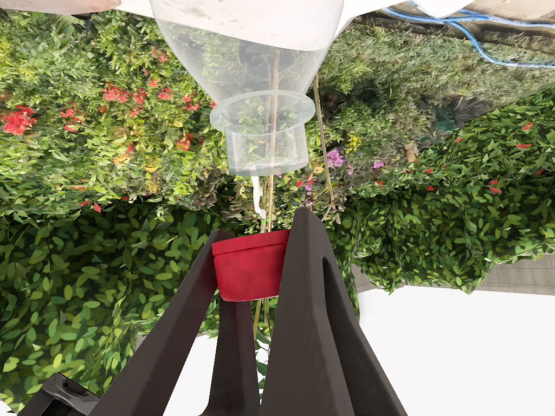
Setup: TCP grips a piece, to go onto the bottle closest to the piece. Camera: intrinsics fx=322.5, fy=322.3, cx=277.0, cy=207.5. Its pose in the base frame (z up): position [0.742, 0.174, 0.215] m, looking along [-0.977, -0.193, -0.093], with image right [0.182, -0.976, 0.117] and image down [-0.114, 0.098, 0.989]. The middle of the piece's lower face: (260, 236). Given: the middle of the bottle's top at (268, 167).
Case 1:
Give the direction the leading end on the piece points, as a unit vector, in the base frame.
[-0.05, 0.04, -1.00]

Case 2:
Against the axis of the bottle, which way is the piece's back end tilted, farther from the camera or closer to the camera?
closer

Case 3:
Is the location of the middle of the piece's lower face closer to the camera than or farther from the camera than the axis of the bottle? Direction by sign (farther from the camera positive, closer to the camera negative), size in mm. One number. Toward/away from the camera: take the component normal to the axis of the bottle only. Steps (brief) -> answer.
Leading end at (260, 236), bottle at (268, 167)
Gap along the axis ≈ 20.7 mm
Pushed straight on, it lands at (253, 174)
Its miss has a component of 5.4 px farther from the camera
Scale that way ≈ 0.66 px/mm
Offset = 5.4 / 0.66 = 8.2 mm
So: 8.2

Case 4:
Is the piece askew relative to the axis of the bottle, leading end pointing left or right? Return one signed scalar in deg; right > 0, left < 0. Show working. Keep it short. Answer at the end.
Leading end at (260, 236)
10 mm back along its center line: (265, 266)
If it were straight, that would be at (264, 266)
The difference has a component of 1.5 px right
At about 3.08 px/mm, that's 1.5 / 3.08 = 0.5 mm
Its back end leans asin(0.5 / 10) = 3° that way, so its leading end points left
So: -3

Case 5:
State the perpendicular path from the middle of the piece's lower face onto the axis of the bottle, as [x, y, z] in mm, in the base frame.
[8.9, -3.7, 0.0]

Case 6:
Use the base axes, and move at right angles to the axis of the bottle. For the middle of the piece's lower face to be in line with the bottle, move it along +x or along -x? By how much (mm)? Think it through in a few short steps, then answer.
Move right ≈ 5.1 mm, along [0.16, -0.99, 0.00]
Move farther from the camera ≈ -8.2 mm, along [-0.99, -0.16, 0.00]
x: 5.1 × 0.16 + -8.2 × -0.99 = 8.9 mm
So: +x, 8.9 mm
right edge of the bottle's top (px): (309, 163)
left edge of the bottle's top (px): (228, 171)
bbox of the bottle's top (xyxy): [228, 156, 309, 176]
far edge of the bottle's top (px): (268, 175)
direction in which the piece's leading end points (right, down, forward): [-0.17, -0.98, 0.13]
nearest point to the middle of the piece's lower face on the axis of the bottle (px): (276, 234)
